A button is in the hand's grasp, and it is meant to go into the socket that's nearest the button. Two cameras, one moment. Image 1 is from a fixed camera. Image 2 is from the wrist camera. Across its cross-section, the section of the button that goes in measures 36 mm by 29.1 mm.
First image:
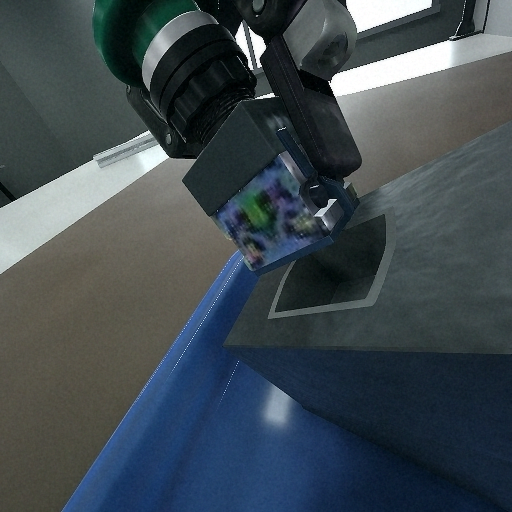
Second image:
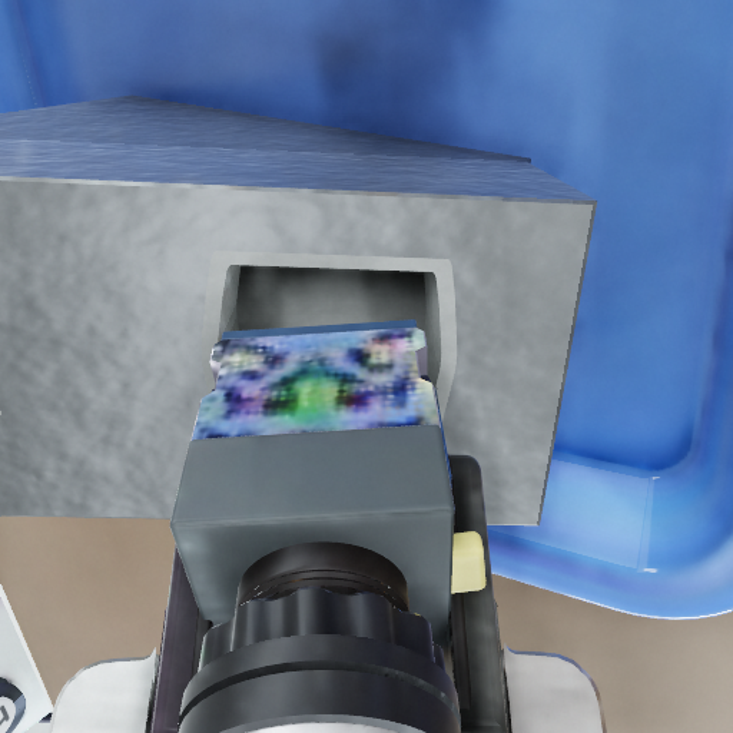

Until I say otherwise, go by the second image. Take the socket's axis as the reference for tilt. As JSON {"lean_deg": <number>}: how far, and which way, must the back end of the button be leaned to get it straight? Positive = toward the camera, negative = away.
{"lean_deg": 14}

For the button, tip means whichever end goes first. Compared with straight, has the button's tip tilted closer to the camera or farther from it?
Closer to the camera.

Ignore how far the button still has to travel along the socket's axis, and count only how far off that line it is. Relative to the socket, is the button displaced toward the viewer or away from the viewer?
Away from the viewer

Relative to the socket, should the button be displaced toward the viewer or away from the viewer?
Toward the viewer

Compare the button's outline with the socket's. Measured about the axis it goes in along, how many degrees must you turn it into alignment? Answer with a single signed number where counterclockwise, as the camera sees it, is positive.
-6 degrees

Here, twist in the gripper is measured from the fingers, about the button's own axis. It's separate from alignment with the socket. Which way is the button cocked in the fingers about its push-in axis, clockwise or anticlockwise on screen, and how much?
anticlockwise, 4°

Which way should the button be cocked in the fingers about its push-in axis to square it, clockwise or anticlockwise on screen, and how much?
clockwise, 4°

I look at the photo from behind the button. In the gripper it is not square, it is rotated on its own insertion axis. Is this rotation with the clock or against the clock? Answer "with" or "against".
against
